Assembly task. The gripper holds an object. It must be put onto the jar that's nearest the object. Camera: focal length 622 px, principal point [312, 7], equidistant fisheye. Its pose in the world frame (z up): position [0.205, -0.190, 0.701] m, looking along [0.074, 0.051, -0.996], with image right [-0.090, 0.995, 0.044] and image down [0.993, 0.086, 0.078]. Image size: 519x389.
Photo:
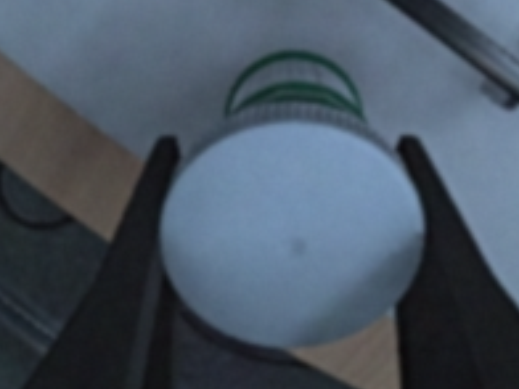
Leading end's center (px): [291, 220]
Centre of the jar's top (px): [297, 176]
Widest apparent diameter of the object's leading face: 247 px
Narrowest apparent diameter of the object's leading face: 216 px
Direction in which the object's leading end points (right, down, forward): [-0.06, -0.13, 0.99]
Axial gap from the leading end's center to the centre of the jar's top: 0.0282 m
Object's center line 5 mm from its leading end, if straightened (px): [291, 232]
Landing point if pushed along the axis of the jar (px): [289, 165]

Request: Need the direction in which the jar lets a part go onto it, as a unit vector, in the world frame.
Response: [0.00, 0.00, -1.00]

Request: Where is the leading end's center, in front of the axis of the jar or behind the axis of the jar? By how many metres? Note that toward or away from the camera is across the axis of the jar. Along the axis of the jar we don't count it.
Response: In front, 0.0026 m

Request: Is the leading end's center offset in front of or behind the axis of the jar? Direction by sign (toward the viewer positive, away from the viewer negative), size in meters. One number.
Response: 0.0026

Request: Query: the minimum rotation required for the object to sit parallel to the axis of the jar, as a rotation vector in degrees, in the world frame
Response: [1, -3, 0]

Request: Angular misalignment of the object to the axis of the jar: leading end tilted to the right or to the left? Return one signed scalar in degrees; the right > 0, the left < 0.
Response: -1

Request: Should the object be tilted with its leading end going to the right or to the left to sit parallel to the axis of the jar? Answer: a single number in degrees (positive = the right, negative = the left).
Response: 1
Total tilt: 3 degrees
